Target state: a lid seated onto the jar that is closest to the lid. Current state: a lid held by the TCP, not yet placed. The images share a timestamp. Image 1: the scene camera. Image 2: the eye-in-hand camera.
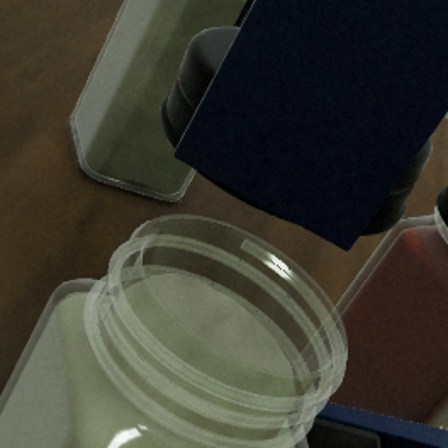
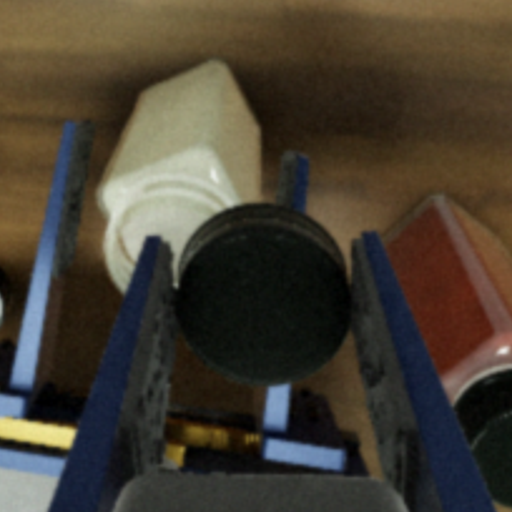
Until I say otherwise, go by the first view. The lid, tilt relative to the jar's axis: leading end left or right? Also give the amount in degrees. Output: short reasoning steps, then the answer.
Leading end at [283, 160]
10 mm back along its center line: [308, 103]
If it were straight, that would be at [315, 107]
The difference has a component of 7.7 px left
At about 6.61 px/mm, that's 7.7 / 6.61 = 1.2 mm
Its rear end leans asin(1.2 / 10) = 7° that way, so its leading end points right
Answer: Right, 7°

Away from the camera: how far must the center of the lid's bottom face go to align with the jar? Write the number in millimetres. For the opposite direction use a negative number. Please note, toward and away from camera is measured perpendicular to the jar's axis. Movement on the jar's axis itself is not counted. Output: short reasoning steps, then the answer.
The first view: leading end at [283, 160], jar at [244, 292]
The second view: leading end at [261, 280], jar at [170, 262]
Let g be the gap along the axis, d the offset away from the first view's camera, and s the offset to the right in the first view
s ≈ -5.6 mm
In the first view it looks 20.6 mm out along the axis: 0.87 g + 0.49 d + 0.01 s = 20.6
In the second view it looks 22.7 mm across the axis (right is positive): 0.99 d + 0.1 s = 22.7
Solving: g = 10.5 mm, d = 23.5 mm
Answer: -23.5
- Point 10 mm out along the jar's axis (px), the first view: [278, 238]
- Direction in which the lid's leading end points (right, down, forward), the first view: [-0.37, 0.76, 0.54]
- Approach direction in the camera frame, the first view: [-0.47, 0.70, 0.54]
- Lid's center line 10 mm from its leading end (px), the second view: [262, 304]
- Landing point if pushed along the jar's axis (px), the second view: [261, 254]
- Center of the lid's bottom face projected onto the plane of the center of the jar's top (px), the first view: [251, 212]

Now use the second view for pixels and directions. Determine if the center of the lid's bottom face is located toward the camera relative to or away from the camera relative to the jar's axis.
Toward

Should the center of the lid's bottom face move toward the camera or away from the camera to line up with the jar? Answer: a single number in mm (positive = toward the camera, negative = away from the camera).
-5.4
